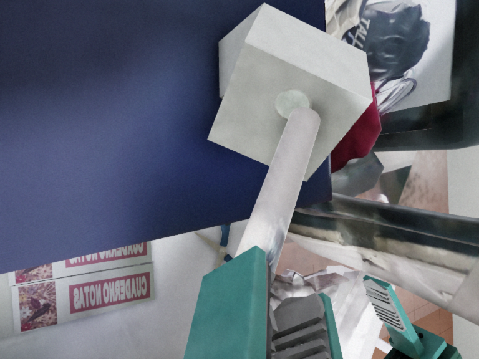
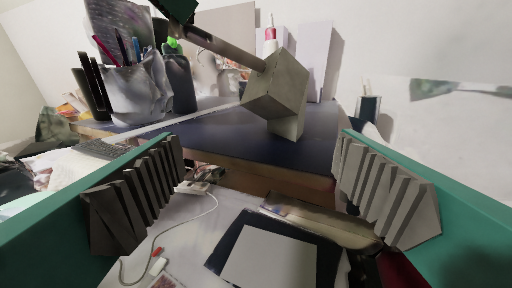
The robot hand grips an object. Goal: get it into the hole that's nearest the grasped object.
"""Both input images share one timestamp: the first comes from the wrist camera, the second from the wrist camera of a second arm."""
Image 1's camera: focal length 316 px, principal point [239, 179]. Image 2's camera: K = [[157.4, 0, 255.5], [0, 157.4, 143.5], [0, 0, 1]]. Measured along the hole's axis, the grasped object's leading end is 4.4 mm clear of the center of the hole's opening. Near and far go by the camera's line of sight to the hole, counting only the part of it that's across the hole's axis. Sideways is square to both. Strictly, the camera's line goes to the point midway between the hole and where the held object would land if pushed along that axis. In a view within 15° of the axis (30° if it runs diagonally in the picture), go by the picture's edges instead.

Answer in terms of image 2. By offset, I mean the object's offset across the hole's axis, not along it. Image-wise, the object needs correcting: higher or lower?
Lower

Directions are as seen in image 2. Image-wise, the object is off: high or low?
High

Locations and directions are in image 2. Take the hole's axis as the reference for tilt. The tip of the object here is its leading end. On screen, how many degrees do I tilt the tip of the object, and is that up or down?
11°, down

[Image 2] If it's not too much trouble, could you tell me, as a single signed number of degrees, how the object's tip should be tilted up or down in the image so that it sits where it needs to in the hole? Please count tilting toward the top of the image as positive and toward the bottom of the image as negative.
-11°

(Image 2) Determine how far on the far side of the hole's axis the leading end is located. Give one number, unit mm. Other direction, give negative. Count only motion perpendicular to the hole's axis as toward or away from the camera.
-7.6

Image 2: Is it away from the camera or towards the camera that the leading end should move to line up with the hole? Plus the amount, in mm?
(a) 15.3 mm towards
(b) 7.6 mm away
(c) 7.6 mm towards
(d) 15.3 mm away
b
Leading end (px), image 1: [304, 119]
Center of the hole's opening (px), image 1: [292, 105]
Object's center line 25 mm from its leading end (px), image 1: [292, 154]
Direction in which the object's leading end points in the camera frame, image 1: [0.34, -0.77, 0.54]
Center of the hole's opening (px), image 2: [261, 70]
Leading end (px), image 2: [262, 66]
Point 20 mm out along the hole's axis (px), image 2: [249, 61]
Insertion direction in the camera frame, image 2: [0.78, 0.34, 0.52]
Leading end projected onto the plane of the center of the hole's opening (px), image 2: [264, 68]
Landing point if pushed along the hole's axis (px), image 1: [305, 114]
